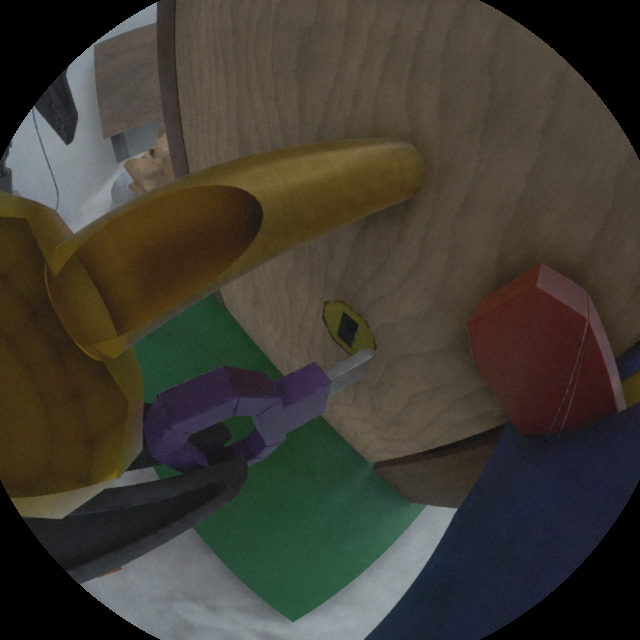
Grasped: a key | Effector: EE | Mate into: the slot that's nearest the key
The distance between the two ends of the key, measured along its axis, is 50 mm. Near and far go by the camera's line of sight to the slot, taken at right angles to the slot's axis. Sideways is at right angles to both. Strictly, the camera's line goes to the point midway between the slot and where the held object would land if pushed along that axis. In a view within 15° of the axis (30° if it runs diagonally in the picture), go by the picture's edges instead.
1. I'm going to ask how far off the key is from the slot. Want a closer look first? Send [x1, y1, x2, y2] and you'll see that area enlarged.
[270, 250, 510, 490]
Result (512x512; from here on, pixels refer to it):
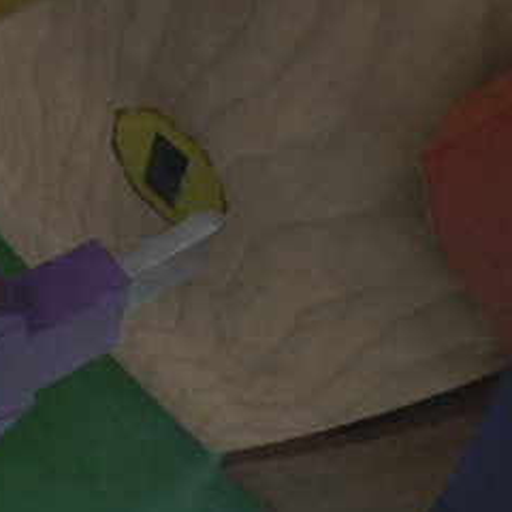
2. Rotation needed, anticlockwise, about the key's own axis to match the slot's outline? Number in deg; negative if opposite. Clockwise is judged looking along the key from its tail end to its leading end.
-10
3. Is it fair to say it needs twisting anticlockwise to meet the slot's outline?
No
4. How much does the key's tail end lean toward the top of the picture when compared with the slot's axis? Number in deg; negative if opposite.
11
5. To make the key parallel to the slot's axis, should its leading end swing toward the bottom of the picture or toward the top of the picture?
up
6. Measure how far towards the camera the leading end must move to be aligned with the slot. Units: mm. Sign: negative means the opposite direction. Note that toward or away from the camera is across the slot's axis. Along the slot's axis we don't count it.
-4.9
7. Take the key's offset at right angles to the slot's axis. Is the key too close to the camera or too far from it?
Too close
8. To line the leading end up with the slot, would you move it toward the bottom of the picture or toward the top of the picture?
up
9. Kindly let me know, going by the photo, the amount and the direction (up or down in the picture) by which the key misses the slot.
Down, 9.7 mm
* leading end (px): [216, 233]
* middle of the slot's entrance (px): [164, 172]
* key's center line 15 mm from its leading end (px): [109, 294]
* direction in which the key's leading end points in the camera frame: [0.82, -0.34, 0.46]
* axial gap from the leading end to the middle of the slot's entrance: 3.0 mm
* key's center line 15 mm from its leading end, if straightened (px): [123, 319]
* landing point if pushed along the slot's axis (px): [232, 217]
